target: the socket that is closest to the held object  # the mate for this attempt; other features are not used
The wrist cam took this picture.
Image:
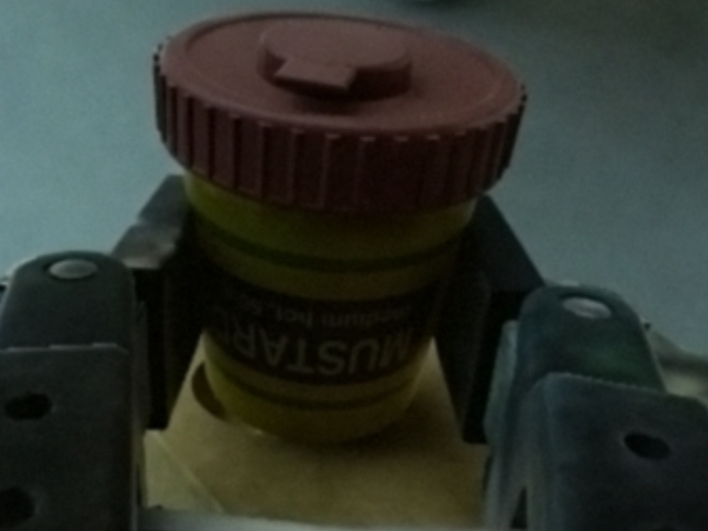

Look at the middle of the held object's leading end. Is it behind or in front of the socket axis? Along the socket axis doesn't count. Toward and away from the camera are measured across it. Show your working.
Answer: Leading end at (312, 368), socket at (299, 381)
Gap along the axis ≈ 6.3 mm
Pushed straight in, it lands at (310, 398)
Its miss has a component of 16.4 px toward the viewer
Scale that way ≈ 2.54 px/mm
Offset = 16.4 / 2.54 = 6.5 mm
Answer: In front
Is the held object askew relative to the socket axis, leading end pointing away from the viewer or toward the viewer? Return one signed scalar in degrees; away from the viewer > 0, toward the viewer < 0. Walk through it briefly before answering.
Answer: If it were straight, the held object would be seen about 63° from end-on
It's seen about 49° from end-on
Its rear end leans 63 - 49 = 14° toward the viewer, so its leading end points away from the viewer
Answer: 14
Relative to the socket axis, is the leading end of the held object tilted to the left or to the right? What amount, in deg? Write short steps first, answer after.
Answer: Leading end at (312, 368)
50 mm back along its center line: (339, 91)
If it were straight, that would be at (333, 72)
The difference has a component of 6.0 px to the right
At about 6.97 px/mm, that's 6.0 / 6.97 = 0.9 mm
Its rear end leans asin(0.9 / 50) = 1° that way, so its leading end points to the left
Answer: 1° left
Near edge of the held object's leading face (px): (307, 446)
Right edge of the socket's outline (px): (406, 389)
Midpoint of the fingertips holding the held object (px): (323, 245)
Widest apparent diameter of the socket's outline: 216 px
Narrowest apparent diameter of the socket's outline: 101 px
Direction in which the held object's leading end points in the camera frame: [-0.09, 0.78, 0.62]
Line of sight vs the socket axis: 62°
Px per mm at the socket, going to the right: 5.2
